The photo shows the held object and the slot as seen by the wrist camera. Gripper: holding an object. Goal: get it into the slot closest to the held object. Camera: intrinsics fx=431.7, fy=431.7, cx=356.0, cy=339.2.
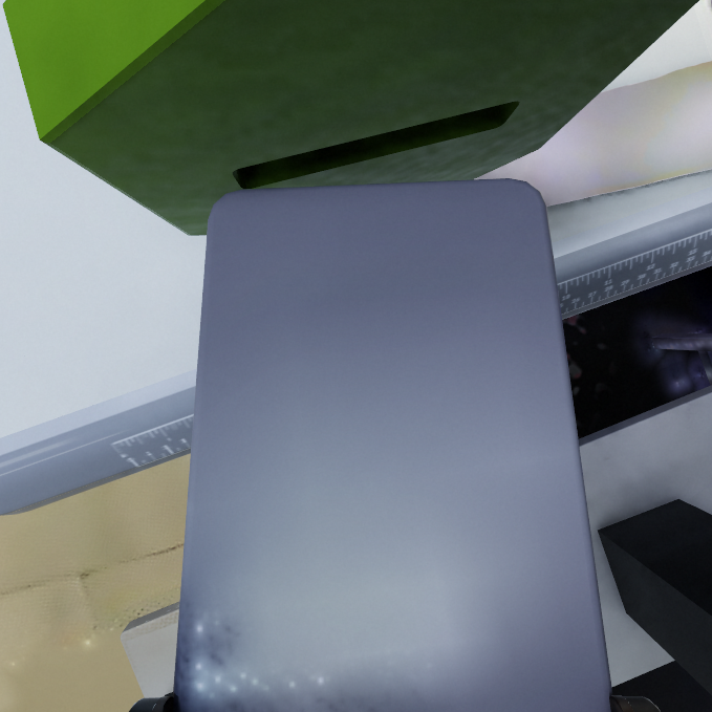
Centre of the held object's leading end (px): (373, 195)
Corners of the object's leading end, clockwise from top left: (222, 186), (529, 173), (512, 203), (238, 214)
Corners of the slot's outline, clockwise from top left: (229, 170), (523, 99), (501, 126), (243, 190)
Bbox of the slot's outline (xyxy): [229, 99, 523, 190]
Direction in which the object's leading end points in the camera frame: [-0.02, -0.97, 0.24]
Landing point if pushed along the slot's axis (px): (355, 124)
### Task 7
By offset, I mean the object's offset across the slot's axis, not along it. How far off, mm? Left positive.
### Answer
4 mm
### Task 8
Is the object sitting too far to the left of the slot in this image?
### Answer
Yes
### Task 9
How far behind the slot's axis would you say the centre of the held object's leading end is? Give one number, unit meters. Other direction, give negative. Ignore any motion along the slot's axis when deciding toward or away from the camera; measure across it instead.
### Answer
-0.018
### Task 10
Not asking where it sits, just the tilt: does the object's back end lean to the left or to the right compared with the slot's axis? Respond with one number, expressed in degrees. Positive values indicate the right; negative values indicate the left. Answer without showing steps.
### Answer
-11
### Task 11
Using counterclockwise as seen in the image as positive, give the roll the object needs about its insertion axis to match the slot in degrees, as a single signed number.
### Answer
-3
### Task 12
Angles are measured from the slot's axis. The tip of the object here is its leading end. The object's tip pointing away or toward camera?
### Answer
away
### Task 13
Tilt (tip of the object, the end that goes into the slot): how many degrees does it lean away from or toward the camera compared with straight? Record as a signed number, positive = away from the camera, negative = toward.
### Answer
17°
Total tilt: 20°
